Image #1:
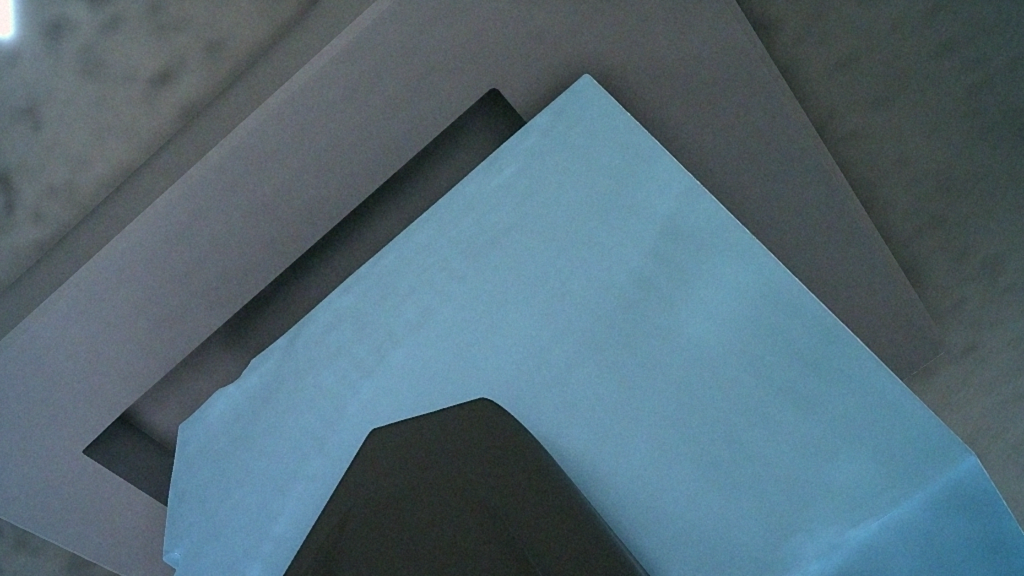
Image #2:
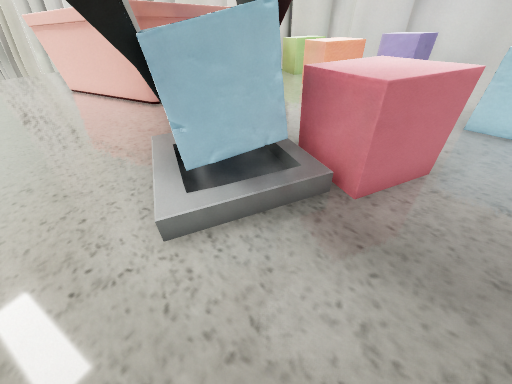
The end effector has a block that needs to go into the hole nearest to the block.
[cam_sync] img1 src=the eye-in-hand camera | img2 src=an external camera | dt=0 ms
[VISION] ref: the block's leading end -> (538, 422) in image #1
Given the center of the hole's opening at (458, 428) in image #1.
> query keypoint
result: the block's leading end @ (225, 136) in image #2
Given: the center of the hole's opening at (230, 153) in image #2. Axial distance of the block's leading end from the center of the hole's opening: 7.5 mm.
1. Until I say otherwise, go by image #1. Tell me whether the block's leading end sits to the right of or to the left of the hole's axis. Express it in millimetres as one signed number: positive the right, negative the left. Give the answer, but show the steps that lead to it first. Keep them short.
Leading end at (538, 422), hole at (458, 428)
Gap along the axis ≈ 7.5 mm
Pushed straight in, it lands at (522, 383)
Its miss has a component of 76.0 px to the right
Scale that way ≈ 7.92 px/mm
Offset = 76.0 / 7.92 = 9.6 mm
Answer: 9.6

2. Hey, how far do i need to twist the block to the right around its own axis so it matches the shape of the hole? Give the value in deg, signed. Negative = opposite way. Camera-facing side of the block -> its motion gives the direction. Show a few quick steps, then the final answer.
Across its leading end, its midline runs from (354, 563) to (738, 269)
Matched to the hole, that would run from (356, 564) to (737, 267)
So it's rolled about 1° to the right
Answer: -1

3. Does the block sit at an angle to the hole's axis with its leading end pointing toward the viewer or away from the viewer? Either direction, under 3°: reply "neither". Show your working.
If it were straight, the block would be seen about 45° from end-on
It's seen about 38° from end-on
Its rear end leans 45 - 38 = 7° toward the viewer, so its leading end points away from the viewer
Answer: Away

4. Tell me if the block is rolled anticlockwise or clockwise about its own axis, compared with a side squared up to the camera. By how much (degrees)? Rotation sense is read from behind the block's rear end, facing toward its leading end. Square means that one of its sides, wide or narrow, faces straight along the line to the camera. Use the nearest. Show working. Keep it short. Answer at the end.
Across its leading end, its midline runs from (354, 563) to (738, 269)
Square to the camera, that would run from (304, 507) to (769, 338)
So it's rolled about 22° anticlockwise
Answer: 22° anticlockwise

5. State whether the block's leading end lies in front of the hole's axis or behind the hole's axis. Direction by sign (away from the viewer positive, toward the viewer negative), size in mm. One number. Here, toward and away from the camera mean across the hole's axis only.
-3.7

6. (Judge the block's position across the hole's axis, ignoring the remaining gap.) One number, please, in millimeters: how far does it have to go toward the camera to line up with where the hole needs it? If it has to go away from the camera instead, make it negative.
-3.7 mm
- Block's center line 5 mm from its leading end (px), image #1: (547, 447)
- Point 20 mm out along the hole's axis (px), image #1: (493, 549)
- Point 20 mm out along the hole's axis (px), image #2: (226, 122)
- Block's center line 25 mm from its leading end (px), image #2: (215, 96)
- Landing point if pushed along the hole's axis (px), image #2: (226, 147)

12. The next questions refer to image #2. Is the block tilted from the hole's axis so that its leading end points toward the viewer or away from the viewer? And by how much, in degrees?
0°

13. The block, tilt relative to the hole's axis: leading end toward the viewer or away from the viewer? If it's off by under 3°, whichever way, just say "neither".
neither

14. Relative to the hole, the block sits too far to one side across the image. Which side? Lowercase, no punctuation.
left
